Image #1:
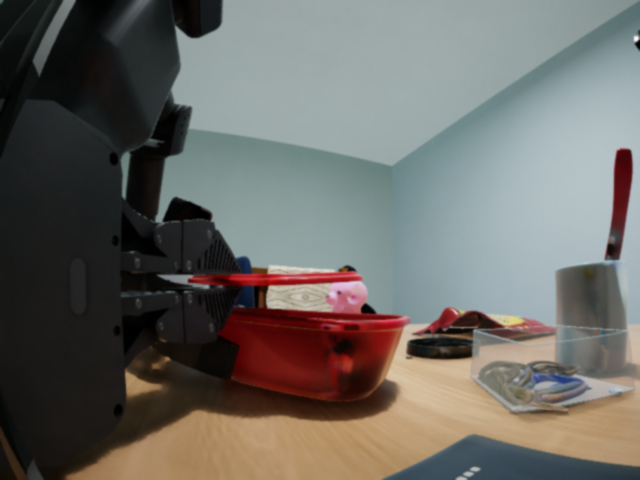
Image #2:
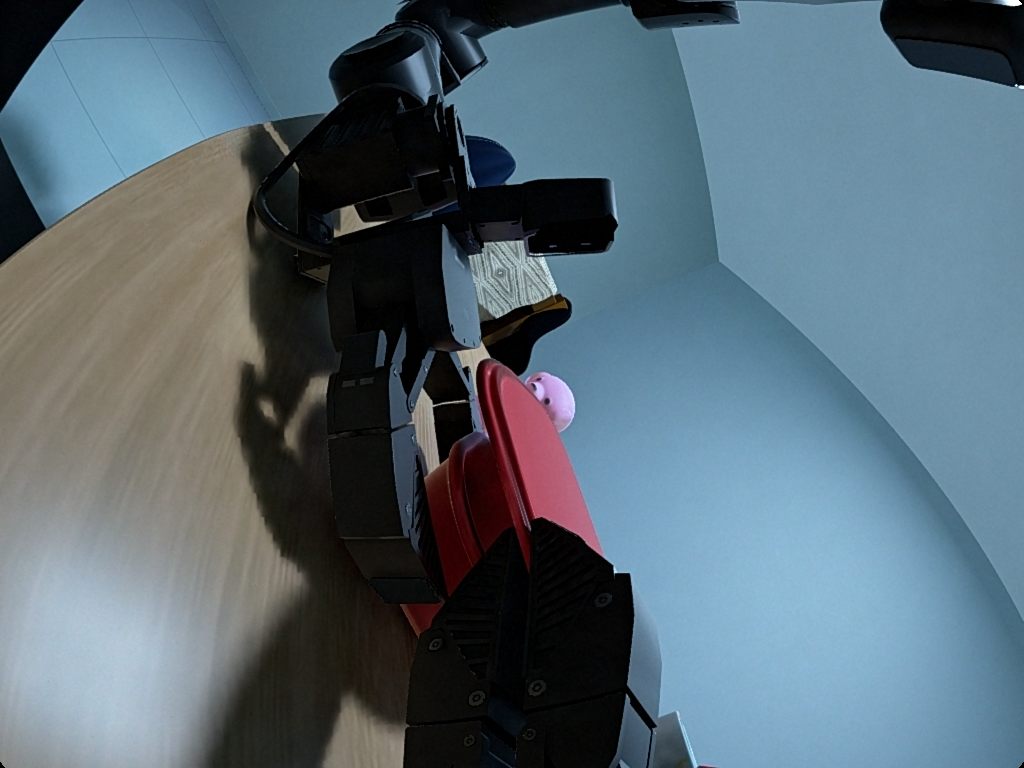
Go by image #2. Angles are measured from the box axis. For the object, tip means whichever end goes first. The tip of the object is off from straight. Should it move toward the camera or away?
toward
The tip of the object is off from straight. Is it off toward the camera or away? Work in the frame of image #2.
away
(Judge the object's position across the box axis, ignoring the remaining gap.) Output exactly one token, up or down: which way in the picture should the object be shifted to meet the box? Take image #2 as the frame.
down
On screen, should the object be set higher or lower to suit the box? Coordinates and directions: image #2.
lower
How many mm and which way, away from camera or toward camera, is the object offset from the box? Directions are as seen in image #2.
19.5 mm toward the camera.
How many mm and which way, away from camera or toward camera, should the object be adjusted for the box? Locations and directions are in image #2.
19.5 mm away from the camera.
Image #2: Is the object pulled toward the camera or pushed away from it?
pulled
